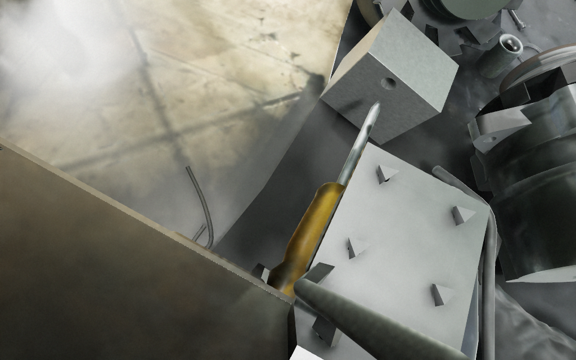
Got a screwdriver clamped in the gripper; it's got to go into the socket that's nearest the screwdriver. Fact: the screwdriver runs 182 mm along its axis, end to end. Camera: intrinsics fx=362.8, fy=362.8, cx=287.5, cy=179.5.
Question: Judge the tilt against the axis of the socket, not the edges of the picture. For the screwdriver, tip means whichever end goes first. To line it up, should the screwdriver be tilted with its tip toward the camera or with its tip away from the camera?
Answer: Tilt it 9.0° with its tip toward the camera.

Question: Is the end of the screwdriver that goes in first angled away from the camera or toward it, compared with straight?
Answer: away

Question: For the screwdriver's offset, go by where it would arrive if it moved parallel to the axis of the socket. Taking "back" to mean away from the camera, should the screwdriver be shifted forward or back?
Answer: forward
